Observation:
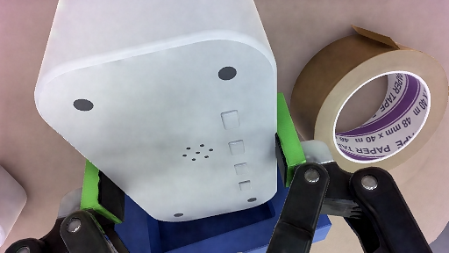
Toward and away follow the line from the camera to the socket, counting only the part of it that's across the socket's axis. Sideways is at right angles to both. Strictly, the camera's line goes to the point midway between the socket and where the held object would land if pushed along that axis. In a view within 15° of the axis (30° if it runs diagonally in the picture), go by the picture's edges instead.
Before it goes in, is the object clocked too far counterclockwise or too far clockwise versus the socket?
clockwise

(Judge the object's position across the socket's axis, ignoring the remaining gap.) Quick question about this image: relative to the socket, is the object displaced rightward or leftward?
It's displaced rightward.

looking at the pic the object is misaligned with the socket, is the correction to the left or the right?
to the left

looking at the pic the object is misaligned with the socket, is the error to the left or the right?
to the right

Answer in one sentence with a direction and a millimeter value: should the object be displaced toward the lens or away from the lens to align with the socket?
It should be displaced 5.8 mm toward the lens.

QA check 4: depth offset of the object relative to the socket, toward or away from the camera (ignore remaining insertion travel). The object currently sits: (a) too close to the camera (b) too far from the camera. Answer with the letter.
b
